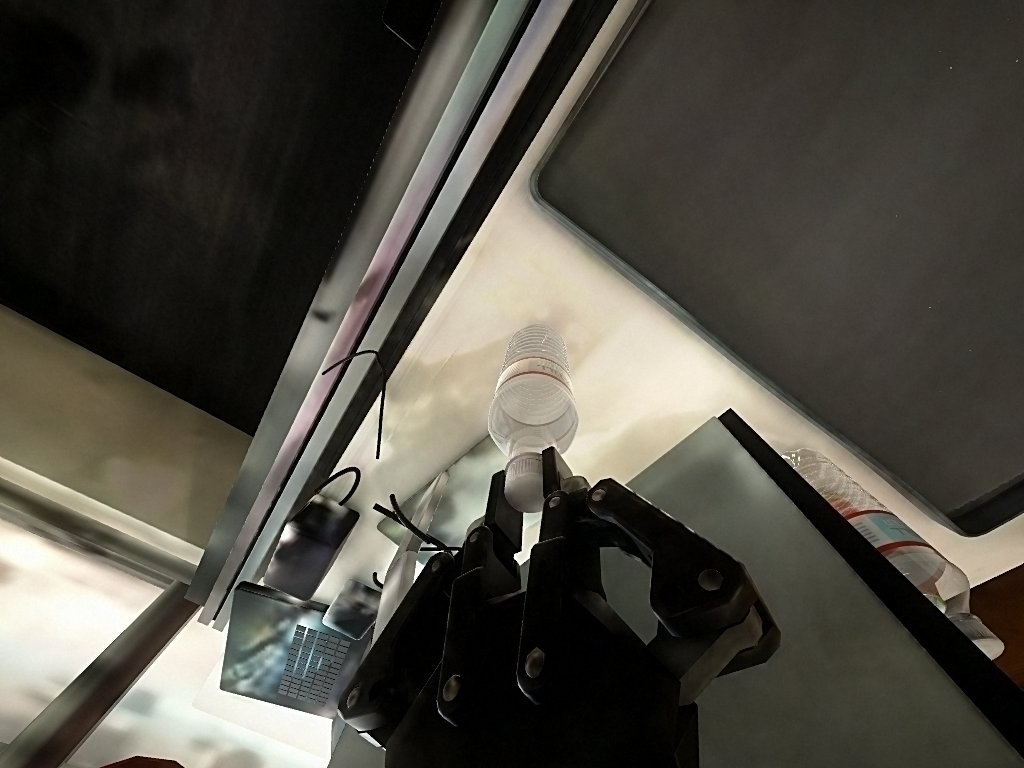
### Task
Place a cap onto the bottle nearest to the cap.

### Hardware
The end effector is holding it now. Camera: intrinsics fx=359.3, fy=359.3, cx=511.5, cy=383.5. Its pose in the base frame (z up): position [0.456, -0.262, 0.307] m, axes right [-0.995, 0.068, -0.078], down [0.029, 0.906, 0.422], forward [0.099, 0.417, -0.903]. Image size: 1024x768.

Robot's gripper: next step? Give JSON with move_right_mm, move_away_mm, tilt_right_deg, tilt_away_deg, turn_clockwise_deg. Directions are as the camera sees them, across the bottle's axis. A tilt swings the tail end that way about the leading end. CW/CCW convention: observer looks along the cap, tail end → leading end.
{"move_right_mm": -0.2, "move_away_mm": 3.7, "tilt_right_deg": -1, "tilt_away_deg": 0, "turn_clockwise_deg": 0}
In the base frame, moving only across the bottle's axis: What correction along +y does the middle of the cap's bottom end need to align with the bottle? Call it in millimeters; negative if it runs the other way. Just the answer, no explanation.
4
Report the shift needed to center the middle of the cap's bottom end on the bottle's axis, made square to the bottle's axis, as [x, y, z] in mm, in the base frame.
[0.5, 3.7, 0.0]
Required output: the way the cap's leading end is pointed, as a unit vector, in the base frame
[0.02, -0.01, -1.00]
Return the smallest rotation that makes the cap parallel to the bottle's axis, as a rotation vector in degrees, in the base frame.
[0, 1, 0]
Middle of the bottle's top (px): [530, 466]
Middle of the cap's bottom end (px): [530, 472]
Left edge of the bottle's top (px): [510, 464]
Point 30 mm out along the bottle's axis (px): [528, 505]
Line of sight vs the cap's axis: 39°
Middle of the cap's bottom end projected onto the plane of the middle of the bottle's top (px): [531, 460]
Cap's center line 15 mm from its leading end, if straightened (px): [529, 492]
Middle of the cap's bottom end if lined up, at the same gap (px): [530, 478]
